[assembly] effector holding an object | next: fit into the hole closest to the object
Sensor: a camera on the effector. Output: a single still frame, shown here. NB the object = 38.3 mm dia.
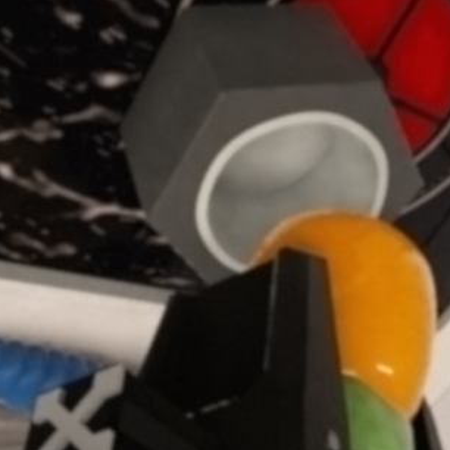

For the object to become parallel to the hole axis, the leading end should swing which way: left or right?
left
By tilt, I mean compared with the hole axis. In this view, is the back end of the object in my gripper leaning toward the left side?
Yes
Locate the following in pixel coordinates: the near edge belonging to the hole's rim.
(259, 134)
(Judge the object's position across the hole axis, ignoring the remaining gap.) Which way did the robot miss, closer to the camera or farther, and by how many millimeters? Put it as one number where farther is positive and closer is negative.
-2 mm
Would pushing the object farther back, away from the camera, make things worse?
No
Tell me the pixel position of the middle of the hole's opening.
(295, 202)
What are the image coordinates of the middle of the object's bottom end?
(344, 258)
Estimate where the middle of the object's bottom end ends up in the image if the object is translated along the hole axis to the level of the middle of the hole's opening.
(308, 188)
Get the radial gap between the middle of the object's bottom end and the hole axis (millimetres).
4 mm
